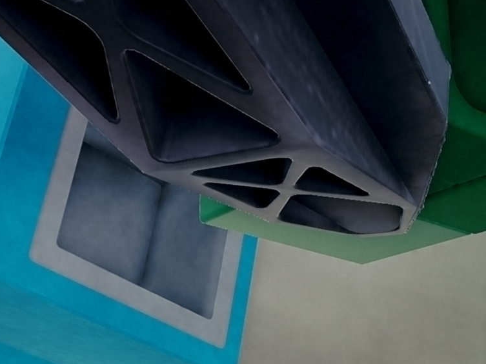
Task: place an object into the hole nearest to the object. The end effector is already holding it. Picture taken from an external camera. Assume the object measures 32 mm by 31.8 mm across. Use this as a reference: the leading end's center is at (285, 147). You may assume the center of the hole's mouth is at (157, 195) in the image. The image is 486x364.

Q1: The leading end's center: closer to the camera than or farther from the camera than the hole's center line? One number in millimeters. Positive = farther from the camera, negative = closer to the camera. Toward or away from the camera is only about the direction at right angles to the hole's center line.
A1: -2.7

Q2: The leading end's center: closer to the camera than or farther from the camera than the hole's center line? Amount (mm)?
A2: 2.7 mm closer

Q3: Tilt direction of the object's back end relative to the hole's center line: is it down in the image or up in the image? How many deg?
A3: 5° up

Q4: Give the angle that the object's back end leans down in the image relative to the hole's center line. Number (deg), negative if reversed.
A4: -5
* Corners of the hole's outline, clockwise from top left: (102, 66), (241, 154), (211, 321), (54, 246)
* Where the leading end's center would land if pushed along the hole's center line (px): (148, 199)

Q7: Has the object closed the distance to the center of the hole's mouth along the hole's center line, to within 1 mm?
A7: No

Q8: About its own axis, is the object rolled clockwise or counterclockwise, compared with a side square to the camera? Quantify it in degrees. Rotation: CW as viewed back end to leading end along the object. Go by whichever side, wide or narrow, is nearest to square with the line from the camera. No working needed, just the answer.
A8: 35° clockwise
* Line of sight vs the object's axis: 48°

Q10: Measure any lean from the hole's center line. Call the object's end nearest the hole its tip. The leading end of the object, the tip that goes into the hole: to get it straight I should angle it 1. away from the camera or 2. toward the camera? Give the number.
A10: 2

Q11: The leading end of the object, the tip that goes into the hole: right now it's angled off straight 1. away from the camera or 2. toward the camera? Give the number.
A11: 1
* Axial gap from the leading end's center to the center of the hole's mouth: 33.4 mm
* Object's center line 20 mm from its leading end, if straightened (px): (403, 103)

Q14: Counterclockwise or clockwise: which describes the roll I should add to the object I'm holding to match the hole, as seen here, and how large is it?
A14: Clockwise, 10°.

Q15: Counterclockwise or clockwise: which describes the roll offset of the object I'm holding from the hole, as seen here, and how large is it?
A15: Counterclockwise, 10°.
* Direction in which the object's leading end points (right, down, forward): [-0.45, 0.22, 0.86]
